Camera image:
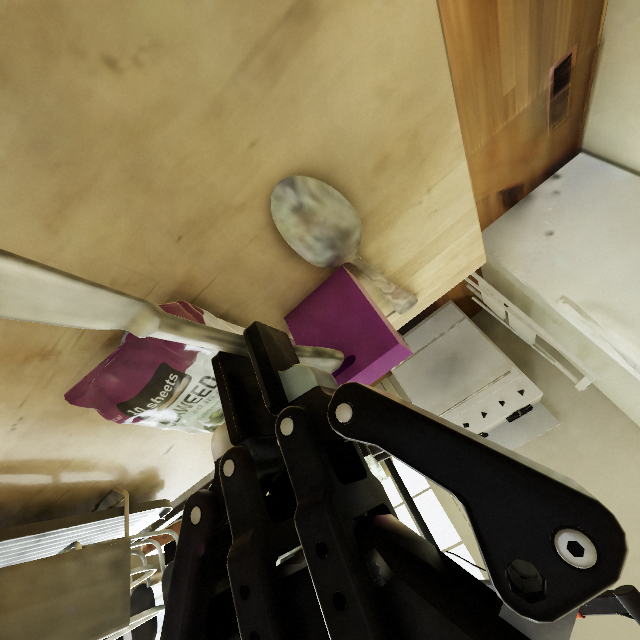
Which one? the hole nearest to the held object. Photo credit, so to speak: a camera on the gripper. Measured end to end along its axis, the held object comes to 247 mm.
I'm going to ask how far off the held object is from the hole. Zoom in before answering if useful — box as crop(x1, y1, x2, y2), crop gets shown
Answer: crop(290, 320, 390, 420)
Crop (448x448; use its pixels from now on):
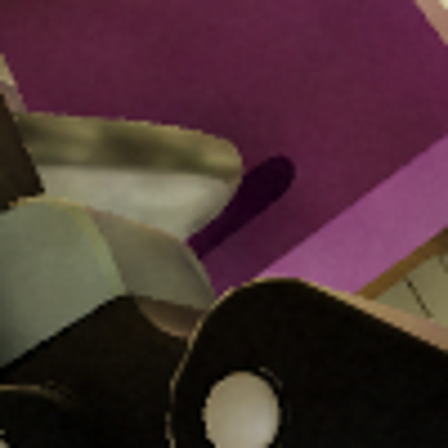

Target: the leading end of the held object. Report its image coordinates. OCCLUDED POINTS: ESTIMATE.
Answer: (203, 213)

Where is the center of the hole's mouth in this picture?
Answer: (220, 218)

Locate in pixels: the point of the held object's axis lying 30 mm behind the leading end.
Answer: (85, 185)

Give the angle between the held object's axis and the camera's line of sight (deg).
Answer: 30°

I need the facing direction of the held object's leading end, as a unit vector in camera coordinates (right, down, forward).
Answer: [0.53, 0.25, 0.81]

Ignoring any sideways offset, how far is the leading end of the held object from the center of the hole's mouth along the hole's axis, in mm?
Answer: 1 mm

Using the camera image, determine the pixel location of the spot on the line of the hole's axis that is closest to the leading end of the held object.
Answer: (215, 216)

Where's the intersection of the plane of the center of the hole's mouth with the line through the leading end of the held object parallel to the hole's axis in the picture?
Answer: (208, 215)

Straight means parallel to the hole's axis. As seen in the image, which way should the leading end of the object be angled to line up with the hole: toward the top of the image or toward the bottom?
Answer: bottom

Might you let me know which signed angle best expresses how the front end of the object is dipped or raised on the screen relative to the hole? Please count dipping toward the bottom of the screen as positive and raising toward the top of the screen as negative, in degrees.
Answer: -3°
